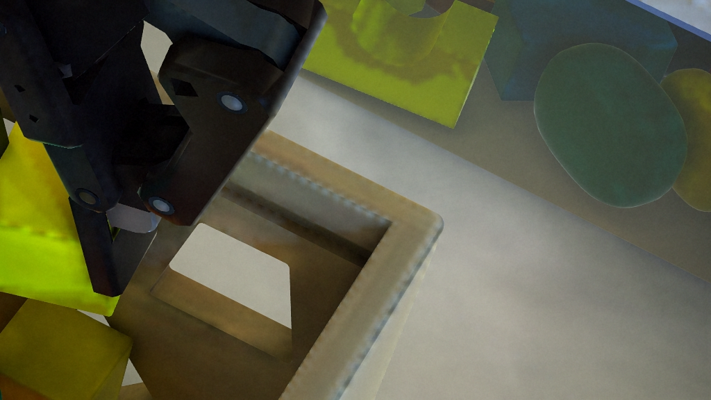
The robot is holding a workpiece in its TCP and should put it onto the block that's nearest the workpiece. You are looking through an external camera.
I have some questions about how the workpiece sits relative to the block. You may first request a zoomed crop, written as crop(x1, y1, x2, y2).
crop(0, 40, 360, 400)
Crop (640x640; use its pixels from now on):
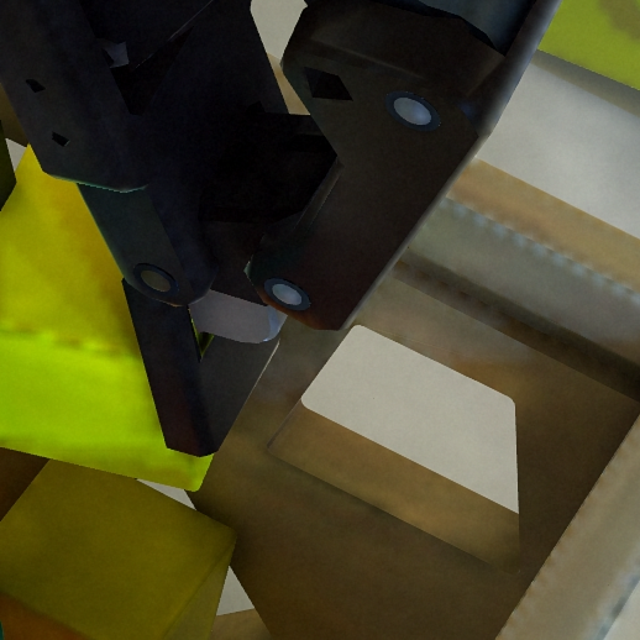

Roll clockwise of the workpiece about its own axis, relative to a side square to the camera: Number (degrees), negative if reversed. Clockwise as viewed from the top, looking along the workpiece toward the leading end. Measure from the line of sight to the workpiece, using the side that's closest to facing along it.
32

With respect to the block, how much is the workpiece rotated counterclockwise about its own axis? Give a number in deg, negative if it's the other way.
8

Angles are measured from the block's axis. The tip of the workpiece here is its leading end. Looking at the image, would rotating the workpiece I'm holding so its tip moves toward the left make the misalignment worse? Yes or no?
No

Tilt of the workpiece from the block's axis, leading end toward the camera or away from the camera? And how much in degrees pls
away, 10°

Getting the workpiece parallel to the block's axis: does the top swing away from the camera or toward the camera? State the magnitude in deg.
away, 10°

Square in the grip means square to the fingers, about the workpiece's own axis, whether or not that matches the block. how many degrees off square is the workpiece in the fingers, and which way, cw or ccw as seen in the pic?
6° ccw

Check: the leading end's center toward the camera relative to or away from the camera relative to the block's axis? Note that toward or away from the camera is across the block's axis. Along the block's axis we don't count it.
toward

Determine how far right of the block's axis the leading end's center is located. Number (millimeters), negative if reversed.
-1.6
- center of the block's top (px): (102, 549)
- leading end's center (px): (131, 379)
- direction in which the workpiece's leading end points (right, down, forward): [0.04, 0.59, 0.81]
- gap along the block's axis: 40.4 mm
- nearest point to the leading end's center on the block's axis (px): (149, 355)
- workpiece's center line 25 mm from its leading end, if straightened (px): (162, 248)
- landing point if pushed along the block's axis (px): (85, 573)
